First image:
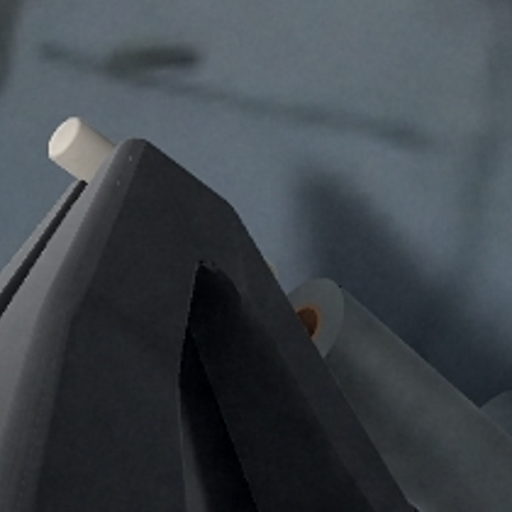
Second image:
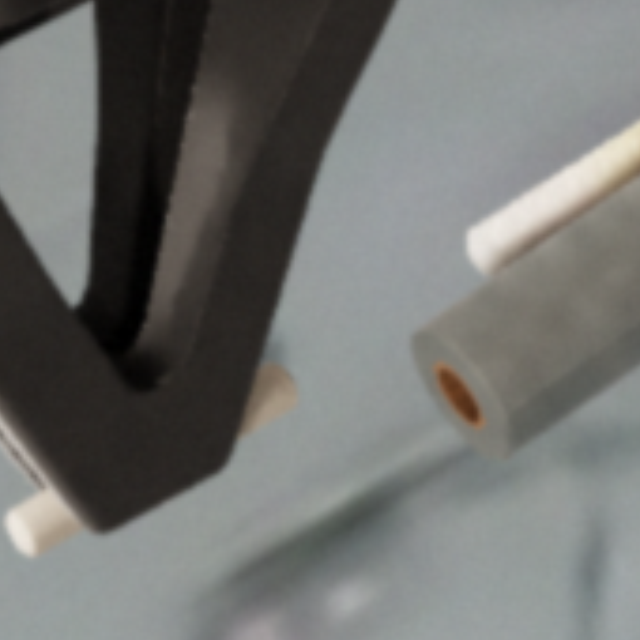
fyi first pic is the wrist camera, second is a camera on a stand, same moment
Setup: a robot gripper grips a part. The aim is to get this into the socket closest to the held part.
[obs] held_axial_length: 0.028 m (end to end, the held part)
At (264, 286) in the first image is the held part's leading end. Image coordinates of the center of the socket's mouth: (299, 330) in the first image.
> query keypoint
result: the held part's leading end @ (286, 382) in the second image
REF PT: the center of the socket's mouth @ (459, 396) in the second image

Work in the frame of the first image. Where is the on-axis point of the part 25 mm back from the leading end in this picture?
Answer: (85, 152)

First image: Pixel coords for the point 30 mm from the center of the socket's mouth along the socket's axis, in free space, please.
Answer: (111, 170)

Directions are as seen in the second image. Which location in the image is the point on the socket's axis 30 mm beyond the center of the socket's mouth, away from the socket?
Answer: (185, 585)

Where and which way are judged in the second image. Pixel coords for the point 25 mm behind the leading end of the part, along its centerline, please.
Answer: (47, 519)

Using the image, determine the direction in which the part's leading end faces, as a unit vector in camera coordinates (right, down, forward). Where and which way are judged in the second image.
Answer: [0.80, -0.47, 0.37]

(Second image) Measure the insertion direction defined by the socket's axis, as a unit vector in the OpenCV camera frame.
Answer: [0.78, -0.55, 0.30]

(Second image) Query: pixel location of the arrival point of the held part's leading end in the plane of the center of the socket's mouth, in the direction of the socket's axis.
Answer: (400, 304)

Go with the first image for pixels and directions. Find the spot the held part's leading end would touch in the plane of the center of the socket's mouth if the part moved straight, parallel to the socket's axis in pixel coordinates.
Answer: (345, 356)

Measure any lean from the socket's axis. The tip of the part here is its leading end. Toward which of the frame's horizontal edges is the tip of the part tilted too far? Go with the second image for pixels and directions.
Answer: Toward the bottom edge

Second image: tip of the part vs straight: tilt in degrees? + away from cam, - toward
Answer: +4°

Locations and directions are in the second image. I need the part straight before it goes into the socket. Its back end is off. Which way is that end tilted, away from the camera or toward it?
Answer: Toward the camera.

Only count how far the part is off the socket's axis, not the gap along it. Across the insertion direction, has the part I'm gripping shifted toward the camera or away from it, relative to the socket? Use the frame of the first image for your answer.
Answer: It has shifted toward the camera.

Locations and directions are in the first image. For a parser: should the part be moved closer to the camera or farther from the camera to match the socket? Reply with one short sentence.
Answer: It should be moved farther from the camera.
